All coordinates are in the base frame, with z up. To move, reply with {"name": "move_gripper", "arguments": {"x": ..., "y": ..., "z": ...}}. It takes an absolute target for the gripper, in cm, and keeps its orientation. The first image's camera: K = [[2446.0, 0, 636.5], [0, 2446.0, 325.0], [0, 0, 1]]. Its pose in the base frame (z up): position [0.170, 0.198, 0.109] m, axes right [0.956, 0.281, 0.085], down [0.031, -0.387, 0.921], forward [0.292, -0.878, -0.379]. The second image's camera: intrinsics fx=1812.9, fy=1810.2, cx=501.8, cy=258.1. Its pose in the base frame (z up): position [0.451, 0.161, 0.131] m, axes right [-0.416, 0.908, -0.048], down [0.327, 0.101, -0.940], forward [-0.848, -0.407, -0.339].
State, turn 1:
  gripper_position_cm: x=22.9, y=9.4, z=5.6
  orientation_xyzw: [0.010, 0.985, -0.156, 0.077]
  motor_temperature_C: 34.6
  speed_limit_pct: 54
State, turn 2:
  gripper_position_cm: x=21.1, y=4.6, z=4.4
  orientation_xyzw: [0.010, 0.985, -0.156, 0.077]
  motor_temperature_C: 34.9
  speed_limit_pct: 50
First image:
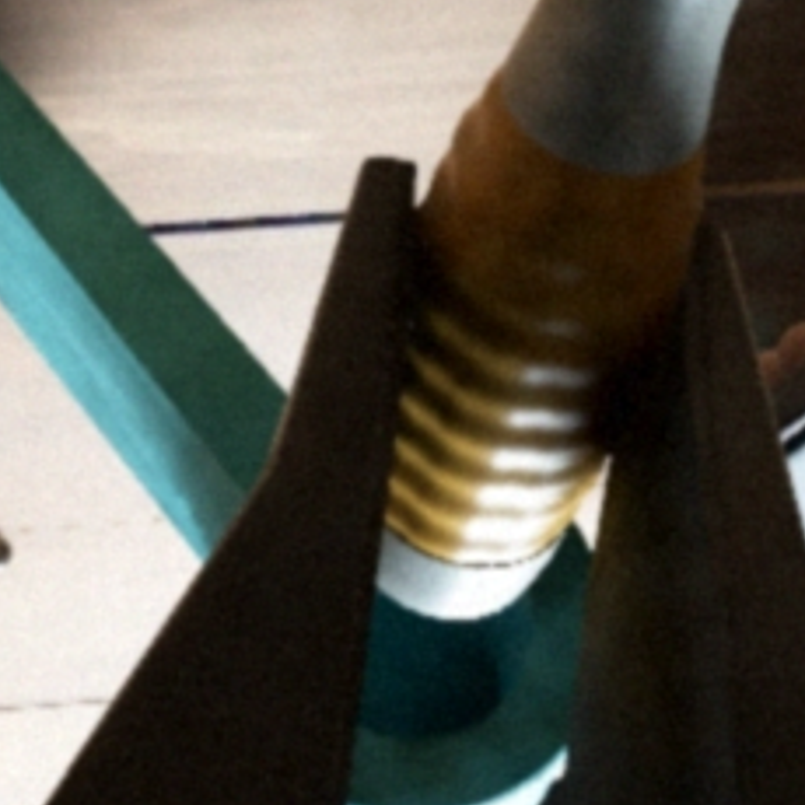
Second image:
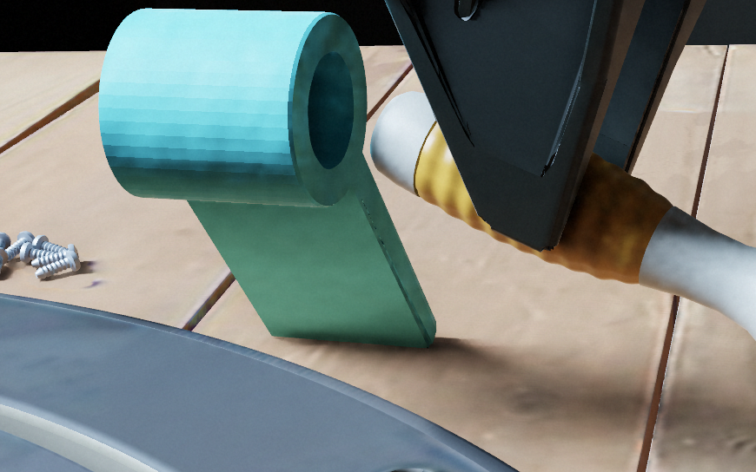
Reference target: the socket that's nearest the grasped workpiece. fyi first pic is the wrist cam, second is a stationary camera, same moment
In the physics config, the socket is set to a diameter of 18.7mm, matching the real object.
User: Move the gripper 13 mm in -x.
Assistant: {"name": "move_gripper", "arguments": {"x": 19.8, "y": 4.6, "z": 4.4}}
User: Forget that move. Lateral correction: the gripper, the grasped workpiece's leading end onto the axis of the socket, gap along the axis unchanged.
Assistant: {"name": "move_gripper", "arguments": {"x": 21.0, "y": 4.6, "z": 4.6}}
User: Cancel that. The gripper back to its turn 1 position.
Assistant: {"name": "move_gripper", "arguments": {"x": 22.9, "y": 9.4, "z": 5.6}}
